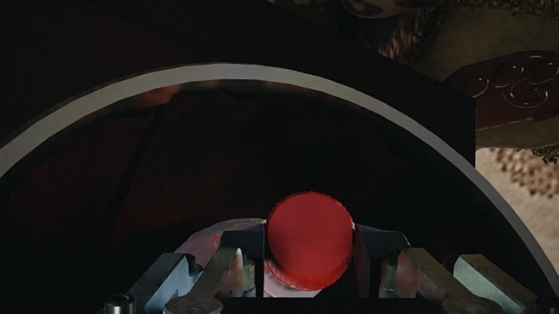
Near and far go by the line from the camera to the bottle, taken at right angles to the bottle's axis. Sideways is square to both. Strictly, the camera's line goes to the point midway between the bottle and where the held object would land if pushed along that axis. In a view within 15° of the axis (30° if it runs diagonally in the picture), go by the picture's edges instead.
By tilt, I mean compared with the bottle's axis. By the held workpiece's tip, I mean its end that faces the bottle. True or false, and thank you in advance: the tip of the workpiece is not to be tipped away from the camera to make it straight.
True
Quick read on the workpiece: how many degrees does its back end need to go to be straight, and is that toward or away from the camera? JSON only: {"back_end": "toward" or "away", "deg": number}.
{"back_end": "away", "deg": 23.2}
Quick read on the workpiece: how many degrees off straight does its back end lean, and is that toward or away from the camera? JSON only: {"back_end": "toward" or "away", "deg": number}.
{"back_end": "toward", "deg": 23.2}
